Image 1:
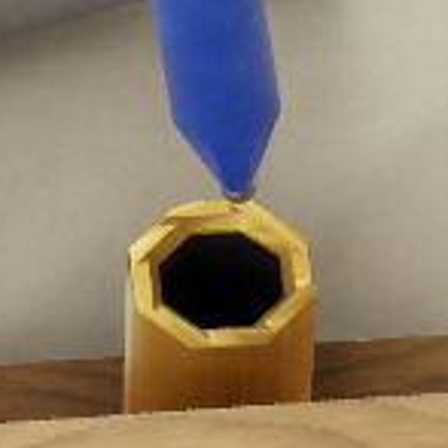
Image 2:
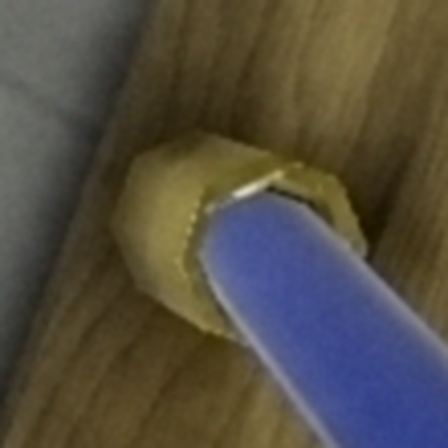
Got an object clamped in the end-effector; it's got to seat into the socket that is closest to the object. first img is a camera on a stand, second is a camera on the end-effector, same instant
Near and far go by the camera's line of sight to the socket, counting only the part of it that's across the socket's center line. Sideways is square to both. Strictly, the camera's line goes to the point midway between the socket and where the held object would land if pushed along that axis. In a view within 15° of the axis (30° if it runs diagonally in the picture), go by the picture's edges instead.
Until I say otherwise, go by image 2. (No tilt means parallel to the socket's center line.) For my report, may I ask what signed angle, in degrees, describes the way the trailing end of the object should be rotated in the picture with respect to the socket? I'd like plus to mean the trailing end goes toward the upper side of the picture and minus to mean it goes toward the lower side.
+7°
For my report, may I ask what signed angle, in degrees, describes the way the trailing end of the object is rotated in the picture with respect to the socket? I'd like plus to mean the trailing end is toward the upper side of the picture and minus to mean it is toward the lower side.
-7°
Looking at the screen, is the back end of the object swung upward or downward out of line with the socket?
downward
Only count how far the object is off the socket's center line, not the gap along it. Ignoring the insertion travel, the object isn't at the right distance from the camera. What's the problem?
It's too close to the camera.
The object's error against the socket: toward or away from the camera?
Toward
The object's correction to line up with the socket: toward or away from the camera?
Away
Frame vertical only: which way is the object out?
Toward the top
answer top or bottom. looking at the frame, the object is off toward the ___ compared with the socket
top
